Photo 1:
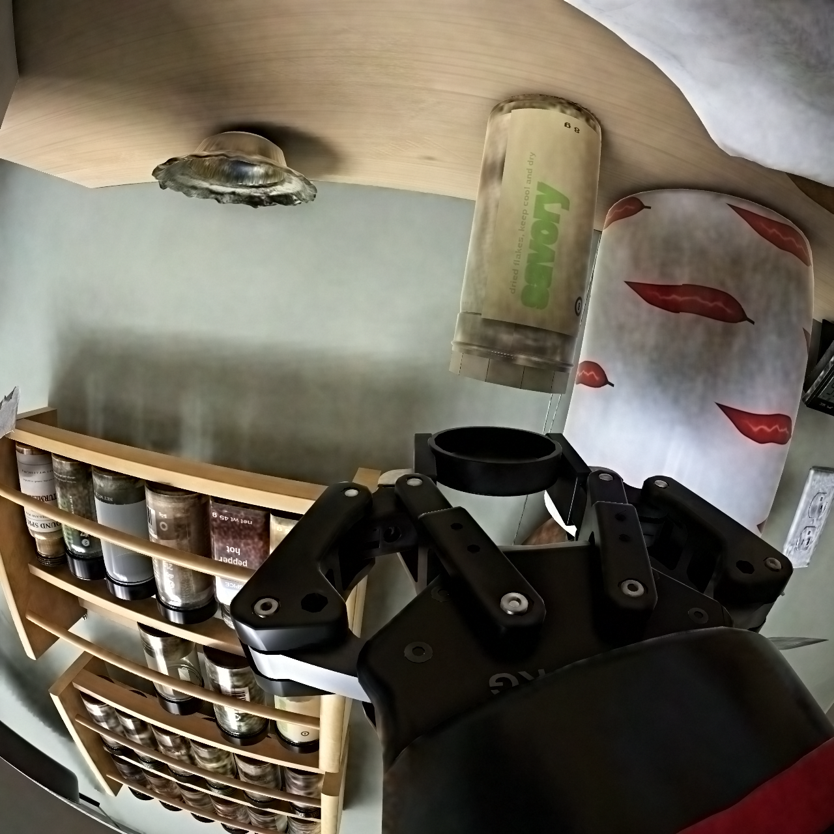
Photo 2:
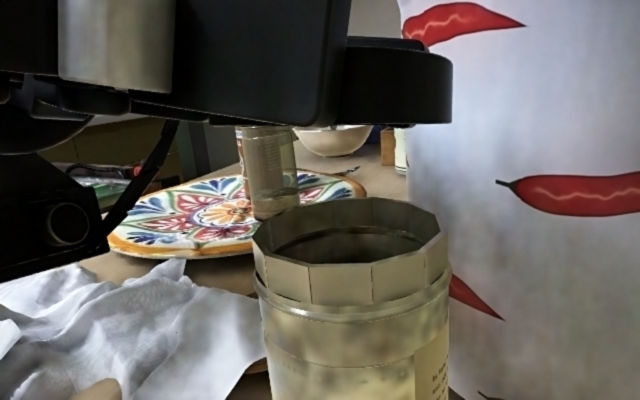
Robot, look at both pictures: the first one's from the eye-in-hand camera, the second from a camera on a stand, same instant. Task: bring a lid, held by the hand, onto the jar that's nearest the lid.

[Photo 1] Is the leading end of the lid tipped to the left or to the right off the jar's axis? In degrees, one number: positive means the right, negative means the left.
-8
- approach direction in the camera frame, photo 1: [0.16, -0.97, -0.20]
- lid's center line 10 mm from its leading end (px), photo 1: (493, 467)
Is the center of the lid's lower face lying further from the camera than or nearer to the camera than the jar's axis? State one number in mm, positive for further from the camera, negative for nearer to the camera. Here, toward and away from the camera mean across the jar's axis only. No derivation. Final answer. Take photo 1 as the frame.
-2
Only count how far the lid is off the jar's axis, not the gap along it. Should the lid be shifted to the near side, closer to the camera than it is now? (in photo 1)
No
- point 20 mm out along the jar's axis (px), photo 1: (497, 432)
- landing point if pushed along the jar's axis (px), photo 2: (337, 225)
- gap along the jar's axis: 23 mm
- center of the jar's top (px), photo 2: (347, 225)
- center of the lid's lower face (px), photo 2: (329, 125)
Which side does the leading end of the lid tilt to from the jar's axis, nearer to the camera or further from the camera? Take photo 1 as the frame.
nearer
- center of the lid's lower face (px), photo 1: (495, 441)
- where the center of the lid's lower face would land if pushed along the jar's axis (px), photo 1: (507, 381)
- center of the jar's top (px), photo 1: (507, 380)
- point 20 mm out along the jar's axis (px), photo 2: (341, 138)
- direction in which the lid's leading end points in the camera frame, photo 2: [0.01, 0.99, 0.17]
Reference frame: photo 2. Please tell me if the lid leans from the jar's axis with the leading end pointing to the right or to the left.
left
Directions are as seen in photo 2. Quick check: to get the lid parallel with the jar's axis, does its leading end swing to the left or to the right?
right
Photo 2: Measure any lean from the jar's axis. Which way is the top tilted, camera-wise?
Away from the camera.
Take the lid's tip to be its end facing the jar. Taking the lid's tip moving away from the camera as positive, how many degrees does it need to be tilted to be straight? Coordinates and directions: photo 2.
7°
